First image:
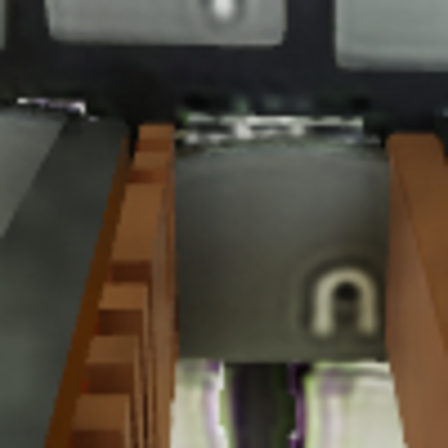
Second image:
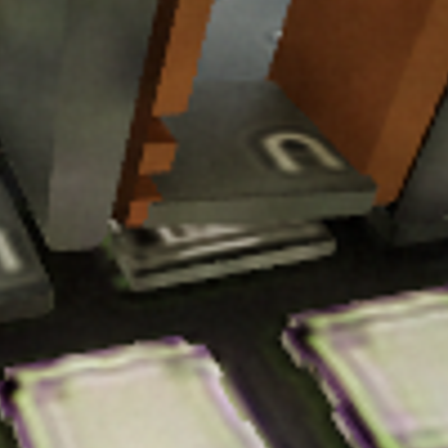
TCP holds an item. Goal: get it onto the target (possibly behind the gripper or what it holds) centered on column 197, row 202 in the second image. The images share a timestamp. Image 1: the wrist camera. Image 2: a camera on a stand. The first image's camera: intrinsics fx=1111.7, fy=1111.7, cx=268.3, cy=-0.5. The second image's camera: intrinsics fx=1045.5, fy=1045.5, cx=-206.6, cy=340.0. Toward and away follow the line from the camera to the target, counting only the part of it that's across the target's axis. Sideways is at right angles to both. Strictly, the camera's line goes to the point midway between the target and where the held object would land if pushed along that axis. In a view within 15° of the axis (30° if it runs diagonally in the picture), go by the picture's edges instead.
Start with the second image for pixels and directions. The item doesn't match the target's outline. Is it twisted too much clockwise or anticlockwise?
clockwise
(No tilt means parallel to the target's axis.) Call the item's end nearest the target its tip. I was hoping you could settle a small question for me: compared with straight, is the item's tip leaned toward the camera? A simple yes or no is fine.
Yes
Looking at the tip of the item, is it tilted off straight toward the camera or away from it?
Toward
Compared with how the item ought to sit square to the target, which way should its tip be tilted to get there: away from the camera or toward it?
Away from the camera
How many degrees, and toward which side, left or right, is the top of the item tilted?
5.9 degrees, right
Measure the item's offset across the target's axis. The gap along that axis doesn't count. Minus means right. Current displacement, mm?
-0.6 mm
